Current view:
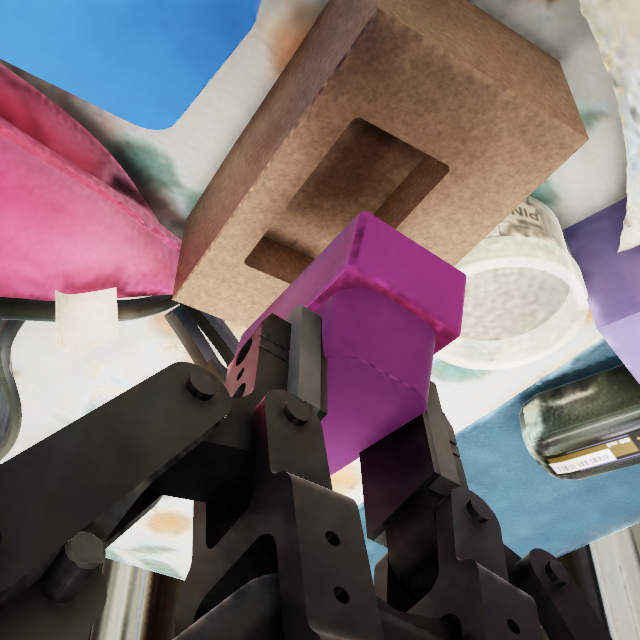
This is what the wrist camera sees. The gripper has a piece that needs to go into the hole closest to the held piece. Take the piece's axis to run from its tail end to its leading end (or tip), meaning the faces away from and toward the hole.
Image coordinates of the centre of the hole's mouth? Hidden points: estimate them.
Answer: (340, 218)
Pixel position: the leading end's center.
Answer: (344, 309)
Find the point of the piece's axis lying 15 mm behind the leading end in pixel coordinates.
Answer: (334, 352)
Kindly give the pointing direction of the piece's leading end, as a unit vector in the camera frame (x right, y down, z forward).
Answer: [0.20, -0.73, 0.65]
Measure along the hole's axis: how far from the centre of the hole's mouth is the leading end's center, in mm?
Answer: 35.6 mm
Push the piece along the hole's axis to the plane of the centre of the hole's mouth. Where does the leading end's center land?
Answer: (342, 218)
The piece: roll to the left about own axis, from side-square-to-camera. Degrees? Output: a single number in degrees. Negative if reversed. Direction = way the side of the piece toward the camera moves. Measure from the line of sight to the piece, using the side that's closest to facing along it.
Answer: -25
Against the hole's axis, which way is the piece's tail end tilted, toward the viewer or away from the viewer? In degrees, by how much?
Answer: 1 degree toward
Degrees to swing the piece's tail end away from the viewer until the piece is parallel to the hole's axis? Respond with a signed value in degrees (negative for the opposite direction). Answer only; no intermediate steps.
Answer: +1
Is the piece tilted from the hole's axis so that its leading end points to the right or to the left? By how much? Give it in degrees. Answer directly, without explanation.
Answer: 11 degrees right
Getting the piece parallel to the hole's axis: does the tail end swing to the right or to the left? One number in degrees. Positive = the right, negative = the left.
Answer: +11
